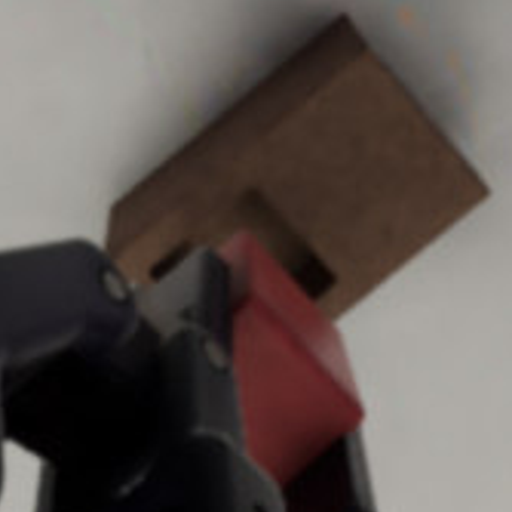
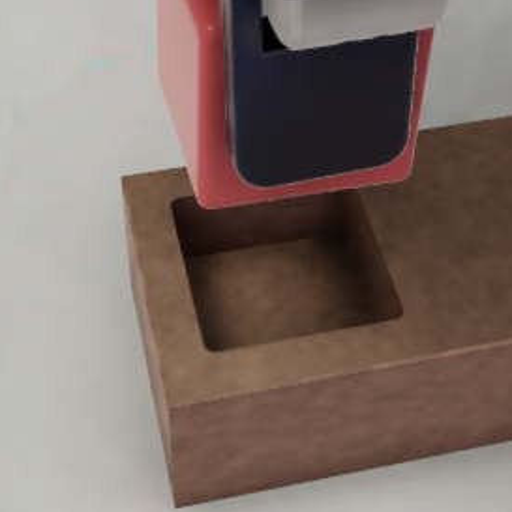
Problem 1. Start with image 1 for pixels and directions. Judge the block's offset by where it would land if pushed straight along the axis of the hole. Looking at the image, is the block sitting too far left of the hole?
Yes

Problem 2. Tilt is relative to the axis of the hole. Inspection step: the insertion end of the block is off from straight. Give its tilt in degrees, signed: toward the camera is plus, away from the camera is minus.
-5°

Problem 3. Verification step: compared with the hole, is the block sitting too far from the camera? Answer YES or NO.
NO

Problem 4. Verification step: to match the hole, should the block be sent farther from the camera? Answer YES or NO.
YES

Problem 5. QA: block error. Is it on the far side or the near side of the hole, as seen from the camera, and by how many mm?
Near side, 3 mm

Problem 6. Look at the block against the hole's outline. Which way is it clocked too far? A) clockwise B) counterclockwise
B

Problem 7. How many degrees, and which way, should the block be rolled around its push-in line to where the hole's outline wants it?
2° clockwise.

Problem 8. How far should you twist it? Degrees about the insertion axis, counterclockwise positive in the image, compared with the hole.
-2
